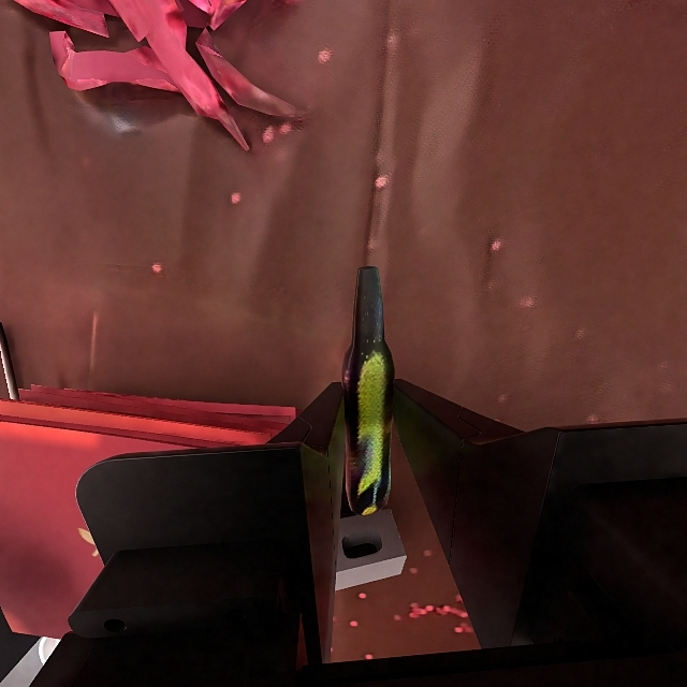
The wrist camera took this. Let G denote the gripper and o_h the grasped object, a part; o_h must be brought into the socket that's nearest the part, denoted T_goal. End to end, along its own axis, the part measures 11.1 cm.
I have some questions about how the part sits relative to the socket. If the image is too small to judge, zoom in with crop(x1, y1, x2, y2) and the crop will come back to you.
crop(270, 400, 480, 610)
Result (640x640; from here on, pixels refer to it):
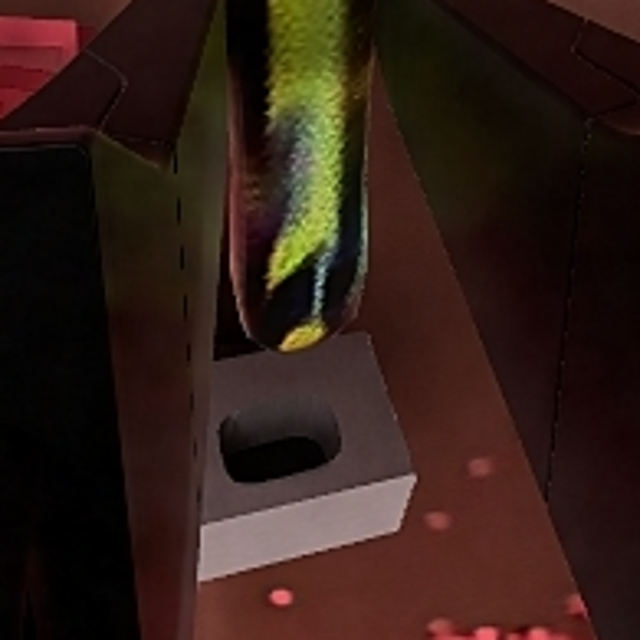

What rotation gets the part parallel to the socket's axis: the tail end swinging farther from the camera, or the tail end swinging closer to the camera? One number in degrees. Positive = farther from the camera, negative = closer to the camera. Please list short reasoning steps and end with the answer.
If it were straight, the part would be seen about 28° from end-on
It's seen about 34° from end-on
Its tail end leans 34 - 28 = 6° farther from the camera, so its leading end points closer to the camera
Final answer: -6

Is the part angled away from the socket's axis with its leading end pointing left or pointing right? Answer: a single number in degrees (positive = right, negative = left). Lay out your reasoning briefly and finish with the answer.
Leading end at (298, 334)
50 mm back along its center line: (299, 80)
If it were straight, that would be at (331, 114)
The difference has a component of 37.2 px left
At about 8.13 px/mm, that's 37.2 / 8.13 = 4.6 mm
Its tail end leans asin(4.6 / 50) = 5° that way, so its leading end points right
Final answer: 5

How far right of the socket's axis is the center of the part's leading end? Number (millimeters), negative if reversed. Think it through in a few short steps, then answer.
Leading end at (298, 334), socket at (279, 436)
Gap along the axis ≈ 33.6 mm
Pushed straight in, it lands at (282, 439)
Its miss has a component of 3.1 px right
Scale that way ≈ 5.91 px/mm
Offset = 3.1 / 5.91 = 0.5 mm
Final answer: 0.5
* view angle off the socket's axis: 23°
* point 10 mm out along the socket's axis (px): (283, 408)
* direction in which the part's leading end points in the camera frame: [0.03, 0.90, 0.43]
